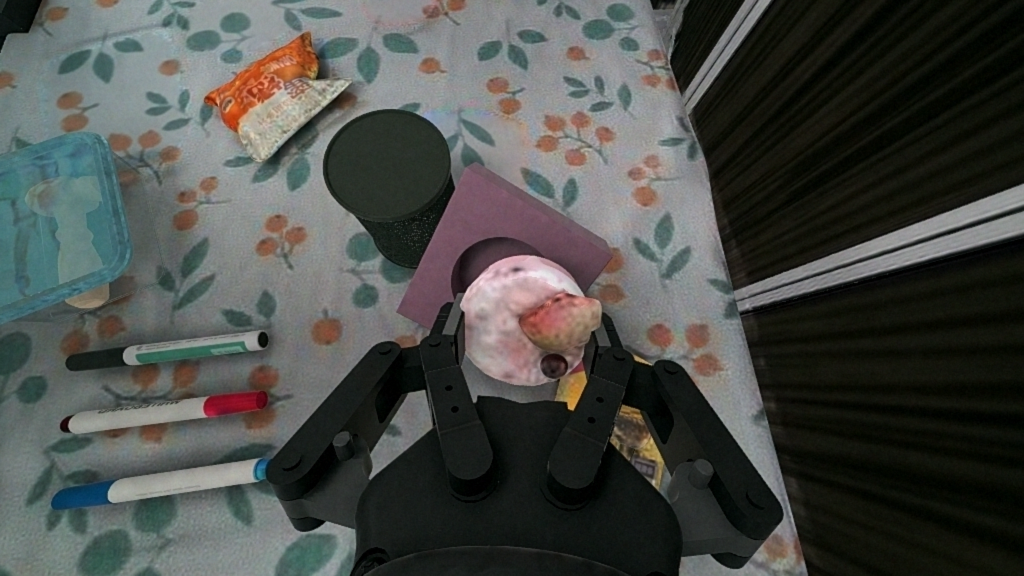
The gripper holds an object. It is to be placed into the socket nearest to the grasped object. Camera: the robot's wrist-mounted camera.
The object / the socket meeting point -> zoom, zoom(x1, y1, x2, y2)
zoom(410, 150, 650, 390)
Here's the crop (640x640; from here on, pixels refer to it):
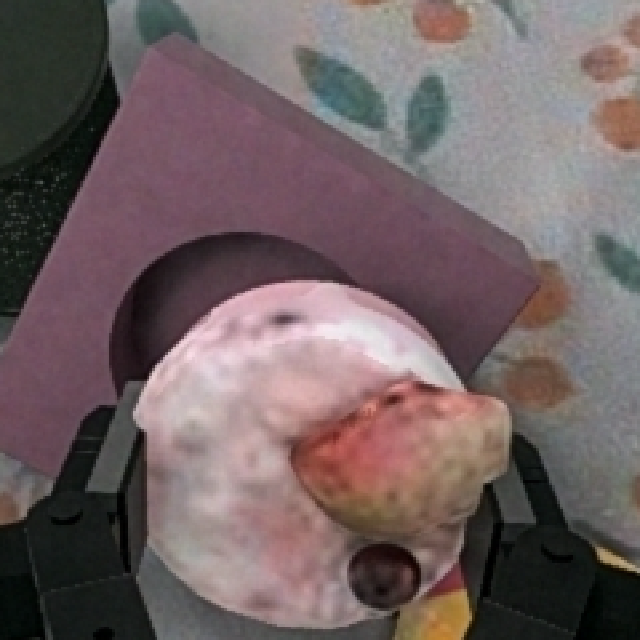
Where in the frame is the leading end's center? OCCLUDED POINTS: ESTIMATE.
(309, 417)
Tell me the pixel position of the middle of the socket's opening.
(247, 367)
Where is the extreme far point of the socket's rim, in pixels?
(227, 483)
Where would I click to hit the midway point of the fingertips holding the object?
(307, 439)
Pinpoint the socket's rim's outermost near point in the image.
(270, 234)
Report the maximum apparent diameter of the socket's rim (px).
281
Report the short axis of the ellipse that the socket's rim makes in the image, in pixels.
251
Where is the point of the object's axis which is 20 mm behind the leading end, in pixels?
(303, 471)
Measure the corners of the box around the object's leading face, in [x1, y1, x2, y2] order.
[163, 278, 461, 537]
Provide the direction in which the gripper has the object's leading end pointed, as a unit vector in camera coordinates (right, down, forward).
[0.09, -0.46, 0.88]
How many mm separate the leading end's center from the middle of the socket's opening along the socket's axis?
34.8 mm
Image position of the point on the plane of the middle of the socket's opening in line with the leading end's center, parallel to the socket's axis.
(317, 347)
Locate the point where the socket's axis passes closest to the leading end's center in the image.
(228, 439)
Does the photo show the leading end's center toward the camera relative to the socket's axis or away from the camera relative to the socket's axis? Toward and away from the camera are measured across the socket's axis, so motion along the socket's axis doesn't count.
toward
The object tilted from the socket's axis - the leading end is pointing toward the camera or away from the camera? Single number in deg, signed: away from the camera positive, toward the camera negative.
-1.4
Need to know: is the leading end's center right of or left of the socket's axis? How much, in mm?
15.8 mm right
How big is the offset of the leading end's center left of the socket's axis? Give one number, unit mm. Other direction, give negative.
-15.8
